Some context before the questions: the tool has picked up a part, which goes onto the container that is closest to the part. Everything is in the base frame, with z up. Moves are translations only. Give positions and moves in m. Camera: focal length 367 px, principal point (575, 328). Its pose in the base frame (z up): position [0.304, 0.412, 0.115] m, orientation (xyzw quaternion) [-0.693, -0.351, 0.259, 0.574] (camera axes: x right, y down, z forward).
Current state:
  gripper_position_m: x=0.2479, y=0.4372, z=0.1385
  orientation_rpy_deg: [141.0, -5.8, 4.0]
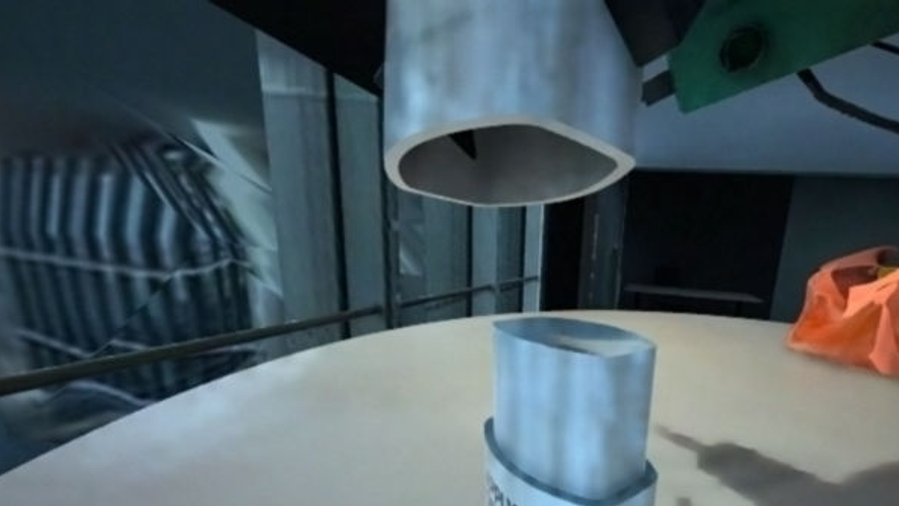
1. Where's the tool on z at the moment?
0.1385

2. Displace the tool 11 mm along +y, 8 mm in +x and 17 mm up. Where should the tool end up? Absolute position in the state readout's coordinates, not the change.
x=0.2559, y=0.4482, z=0.1555
